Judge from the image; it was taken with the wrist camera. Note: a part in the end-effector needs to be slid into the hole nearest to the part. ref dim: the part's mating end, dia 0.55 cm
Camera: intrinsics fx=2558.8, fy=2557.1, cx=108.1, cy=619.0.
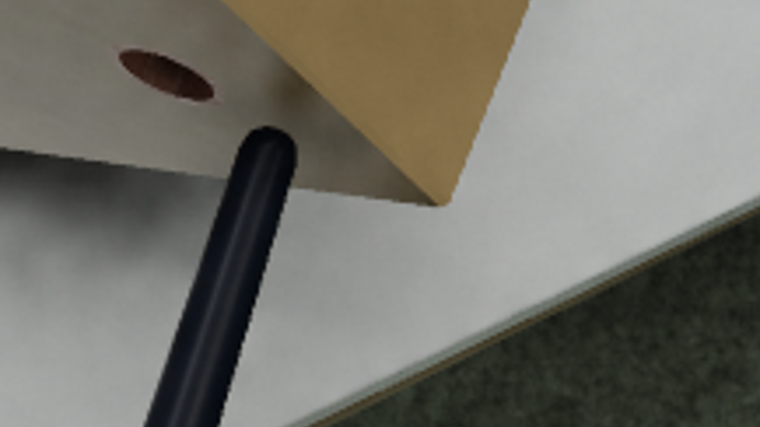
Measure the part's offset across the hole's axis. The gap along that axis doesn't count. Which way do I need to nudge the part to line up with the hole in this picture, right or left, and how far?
Left, 8.7 mm
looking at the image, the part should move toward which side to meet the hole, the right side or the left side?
the left side
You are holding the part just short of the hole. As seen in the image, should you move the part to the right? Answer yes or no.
No
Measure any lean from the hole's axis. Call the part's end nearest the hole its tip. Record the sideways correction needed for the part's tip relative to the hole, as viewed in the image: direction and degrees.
Right, 4.5°
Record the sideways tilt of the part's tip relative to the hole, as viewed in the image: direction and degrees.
Left, 4.5°
